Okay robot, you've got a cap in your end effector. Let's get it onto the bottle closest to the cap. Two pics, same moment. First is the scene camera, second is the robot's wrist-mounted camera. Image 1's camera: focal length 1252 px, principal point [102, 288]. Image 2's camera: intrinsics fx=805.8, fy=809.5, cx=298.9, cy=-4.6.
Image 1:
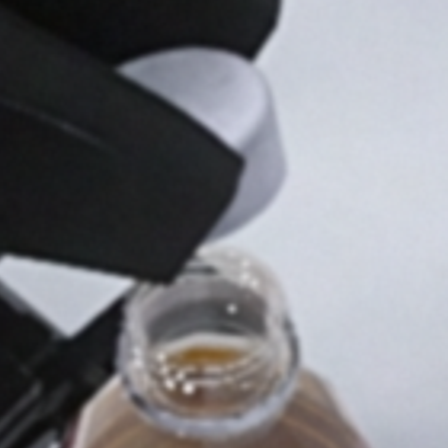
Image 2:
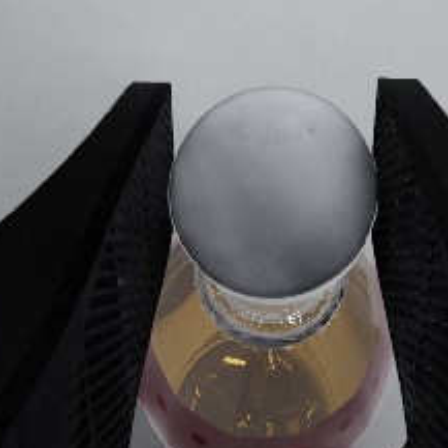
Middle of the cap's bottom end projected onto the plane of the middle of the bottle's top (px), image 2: [269, 255]
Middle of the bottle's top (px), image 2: [275, 239]
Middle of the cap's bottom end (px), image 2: [275, 201]
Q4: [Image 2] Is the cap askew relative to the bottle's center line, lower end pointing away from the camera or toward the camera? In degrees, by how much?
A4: Away, 11.5 deg
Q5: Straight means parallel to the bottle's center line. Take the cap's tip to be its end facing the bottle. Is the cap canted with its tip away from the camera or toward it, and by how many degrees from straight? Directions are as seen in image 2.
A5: Tip away from the camera, 11.5°
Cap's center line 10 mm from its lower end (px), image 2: [273, 188]
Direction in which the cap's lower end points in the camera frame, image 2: [0.00, 0.42, 0.91]
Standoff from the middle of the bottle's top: 25.2 mm
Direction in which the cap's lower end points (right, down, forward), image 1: [0.27, 0.71, 0.65]
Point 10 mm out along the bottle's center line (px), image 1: [205, 261]
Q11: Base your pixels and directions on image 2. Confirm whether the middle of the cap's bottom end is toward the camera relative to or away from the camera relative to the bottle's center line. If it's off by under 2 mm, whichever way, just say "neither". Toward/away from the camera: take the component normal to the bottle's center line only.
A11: Toward
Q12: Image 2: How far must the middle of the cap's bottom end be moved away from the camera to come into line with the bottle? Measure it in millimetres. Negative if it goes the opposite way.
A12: 3.0
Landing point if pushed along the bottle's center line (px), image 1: [190, 295]
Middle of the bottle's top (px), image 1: [207, 303]
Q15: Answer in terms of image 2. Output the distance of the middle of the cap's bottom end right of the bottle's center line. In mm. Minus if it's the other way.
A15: -0.8
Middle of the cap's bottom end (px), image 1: [182, 181]
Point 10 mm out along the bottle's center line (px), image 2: [278, 219]
